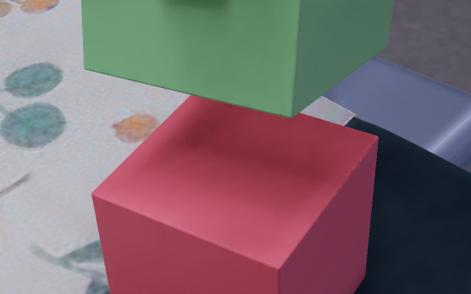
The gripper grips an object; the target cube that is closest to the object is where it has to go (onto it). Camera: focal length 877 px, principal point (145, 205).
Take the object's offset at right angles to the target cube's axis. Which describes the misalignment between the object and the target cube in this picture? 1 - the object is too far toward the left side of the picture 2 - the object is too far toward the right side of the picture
2

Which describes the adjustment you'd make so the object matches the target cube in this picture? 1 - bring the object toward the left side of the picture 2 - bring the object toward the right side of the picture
1

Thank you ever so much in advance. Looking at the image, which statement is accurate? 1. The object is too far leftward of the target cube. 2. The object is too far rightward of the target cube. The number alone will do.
2

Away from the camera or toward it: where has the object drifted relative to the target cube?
Away from it

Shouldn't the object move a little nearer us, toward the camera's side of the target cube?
Yes

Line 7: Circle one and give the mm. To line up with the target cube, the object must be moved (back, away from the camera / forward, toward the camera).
Forward, toward the camera, 10 mm

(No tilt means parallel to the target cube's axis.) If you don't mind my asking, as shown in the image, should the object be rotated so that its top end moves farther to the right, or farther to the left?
Its top end should move 4.0° farther to the left.

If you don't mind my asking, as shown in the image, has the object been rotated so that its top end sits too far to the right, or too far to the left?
Its top end sits 4.0° too far to the right.

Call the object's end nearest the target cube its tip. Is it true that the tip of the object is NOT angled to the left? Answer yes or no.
no

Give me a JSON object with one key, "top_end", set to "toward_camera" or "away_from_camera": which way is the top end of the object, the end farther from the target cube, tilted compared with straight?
{"top_end": "away_from_camera"}
